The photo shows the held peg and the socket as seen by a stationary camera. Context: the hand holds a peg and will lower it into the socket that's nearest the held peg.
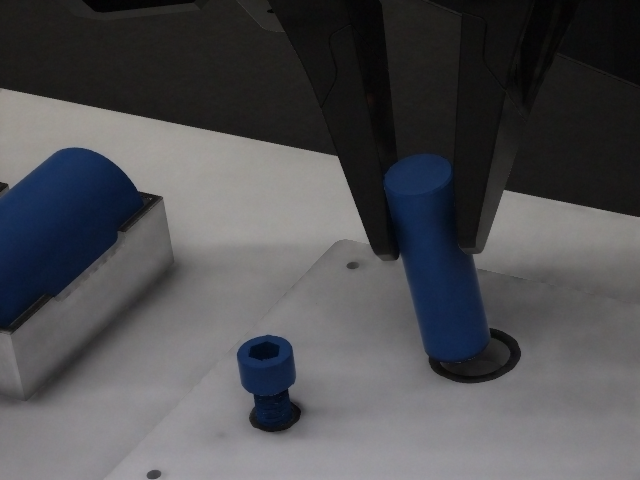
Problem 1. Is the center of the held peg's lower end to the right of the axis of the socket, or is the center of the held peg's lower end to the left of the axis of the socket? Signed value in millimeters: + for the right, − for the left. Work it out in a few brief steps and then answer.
Bottom at (457, 341), socket at (474, 354)
Gap along the axis ≈ 4.9 mm
Pushed straight in, it lands at (458, 358)
Its miss has a component of 15.7 px to the left
Scale that way ≈ 4.27 px/mm
Offset = 15.7 / 4.27 = 3.7 mm
Answer: -3.7

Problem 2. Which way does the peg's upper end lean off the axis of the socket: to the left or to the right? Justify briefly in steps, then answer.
Bottom at (457, 341)
30 mm back along its center line: (433, 242)
If it were straight, that would be at (446, 233)
The difference has a component of 13.7 px to the left
At about 4.44 px/mm, that's 13.7 / 4.44 = 3.1 mm
Its upper end leans asin(3.1 / 30) = 6° that way, so its bottom points to the right
Answer: Left

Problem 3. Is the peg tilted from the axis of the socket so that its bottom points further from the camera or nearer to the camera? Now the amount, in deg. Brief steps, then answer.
Bottom at (457, 341)
30 mm back along its center line: (433, 242)
If it were straight, that would be at (446, 233)
The difference has a component of 6.2 px nearer to the camera
At about 2.39 px/mm, that's 6.2 / 2.39 = 2.6 mm
Its upper end leans asin(2.6 / 30) = 5° that way, so its bottom points further from the camera
Answer: Further, 5 degrees

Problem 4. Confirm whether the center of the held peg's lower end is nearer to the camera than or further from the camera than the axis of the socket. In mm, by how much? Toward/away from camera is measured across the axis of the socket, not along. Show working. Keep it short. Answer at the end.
Bottom at (457, 341), socket at (474, 354)
Gap along the axis ≈ 4.9 mm
Pushed straight in, it lands at (458, 358)
Its miss has a component of 2.8 px nearer to the camera
Scale that way ≈ 2.5 px/mm
Offset = 2.8 / 2.5 = 1.1 mm
Answer: Nearer, 1.1 mm
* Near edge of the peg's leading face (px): (459, 364)
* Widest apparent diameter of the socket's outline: 72 px
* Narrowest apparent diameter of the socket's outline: 42 px
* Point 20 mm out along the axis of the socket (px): (467, 284)
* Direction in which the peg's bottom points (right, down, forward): [0.21, 0.77, 0.60]
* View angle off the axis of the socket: 54 degrees
